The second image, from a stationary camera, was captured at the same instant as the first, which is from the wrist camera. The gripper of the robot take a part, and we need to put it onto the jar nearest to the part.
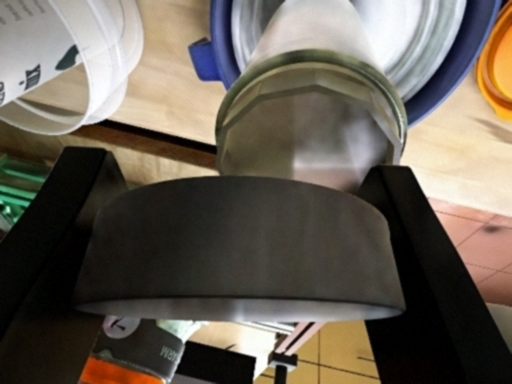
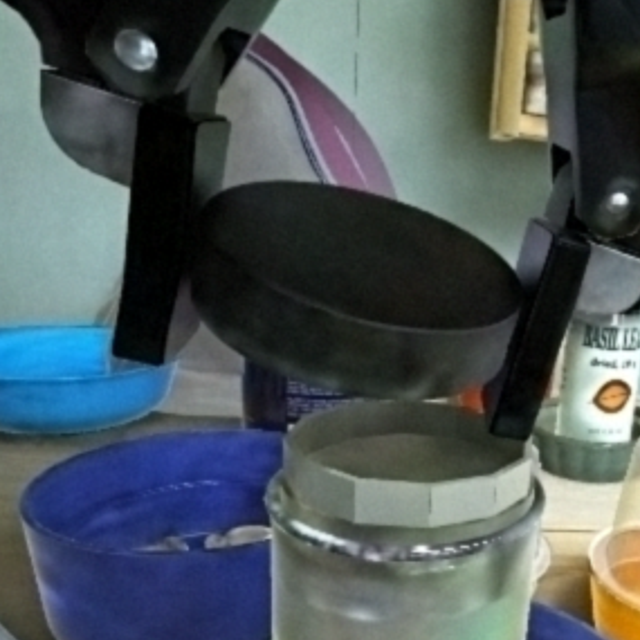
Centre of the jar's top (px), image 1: (302, 174)
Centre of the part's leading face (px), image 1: (244, 244)
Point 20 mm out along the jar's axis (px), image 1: (297, 241)
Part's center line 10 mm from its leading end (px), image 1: (242, 300)
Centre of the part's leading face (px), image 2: (361, 313)
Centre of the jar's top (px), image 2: (415, 436)
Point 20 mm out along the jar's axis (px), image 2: (421, 329)
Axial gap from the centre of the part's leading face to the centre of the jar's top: 22.2 mm
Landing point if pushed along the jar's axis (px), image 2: (358, 436)
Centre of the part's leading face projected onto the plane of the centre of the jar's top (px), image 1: (262, 169)
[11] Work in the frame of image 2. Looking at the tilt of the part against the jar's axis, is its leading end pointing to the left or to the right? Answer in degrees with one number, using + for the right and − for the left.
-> -10
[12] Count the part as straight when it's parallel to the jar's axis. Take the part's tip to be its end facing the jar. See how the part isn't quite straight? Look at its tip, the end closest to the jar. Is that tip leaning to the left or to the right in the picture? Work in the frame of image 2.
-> Left
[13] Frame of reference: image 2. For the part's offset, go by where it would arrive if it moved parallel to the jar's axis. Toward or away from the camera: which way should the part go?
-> Away from the camera
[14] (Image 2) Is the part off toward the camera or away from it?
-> toward
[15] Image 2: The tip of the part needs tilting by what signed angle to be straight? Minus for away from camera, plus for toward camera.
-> +17°
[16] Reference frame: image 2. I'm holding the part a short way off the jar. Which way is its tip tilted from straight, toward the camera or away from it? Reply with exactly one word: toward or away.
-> away
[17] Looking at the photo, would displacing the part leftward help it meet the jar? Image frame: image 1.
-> No
